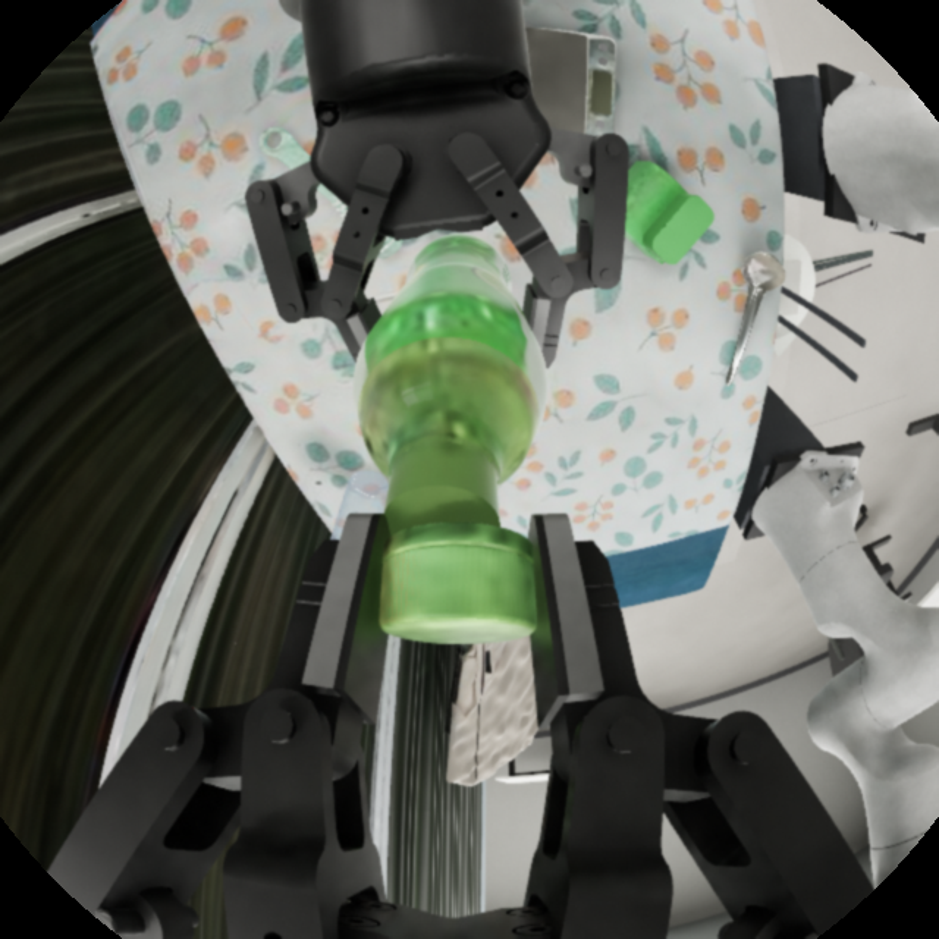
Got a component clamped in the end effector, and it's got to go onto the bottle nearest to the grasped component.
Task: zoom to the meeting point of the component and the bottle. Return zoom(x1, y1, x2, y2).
zoom(320, 420, 600, 700)
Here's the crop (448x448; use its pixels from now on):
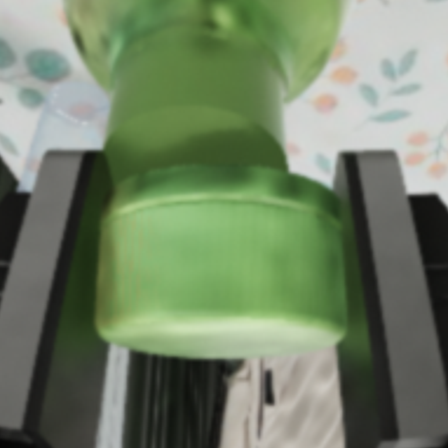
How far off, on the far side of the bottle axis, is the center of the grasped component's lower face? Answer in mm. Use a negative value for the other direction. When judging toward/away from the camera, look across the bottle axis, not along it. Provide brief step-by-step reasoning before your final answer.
Leading end at (222,213), bottle at (193,174)
Gap along the axis ≈ 6.1 mm
Pushed straight on, it lands at (223,176)
Its miss has a component of 0.8 px further from the camera
Scale that way ≈ 4.81 px/mm
Offset = 0.8 / 4.81 = 0.2 mm
Answer: 0.2
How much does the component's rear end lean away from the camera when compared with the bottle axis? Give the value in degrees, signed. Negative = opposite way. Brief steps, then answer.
If it were straight, the component would be seen about 53° from end-on
It's seen about 69° from end-on
Its rear end leans 69 - 53 = 16° further from the camera, so its leading end points nearer to the camera
Answer: 16
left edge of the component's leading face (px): (103,208)
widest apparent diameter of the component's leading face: 239 px
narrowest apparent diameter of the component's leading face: 87 px
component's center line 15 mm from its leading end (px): (220,329)
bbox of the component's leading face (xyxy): [102, 162, 342, 249]
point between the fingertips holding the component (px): (221,235)
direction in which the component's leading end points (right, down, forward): [0.00, -0.84, 0.54]
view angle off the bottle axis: 50 degrees
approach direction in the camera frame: [0.00, -0.66, 0.75]
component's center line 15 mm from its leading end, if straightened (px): (219,317)
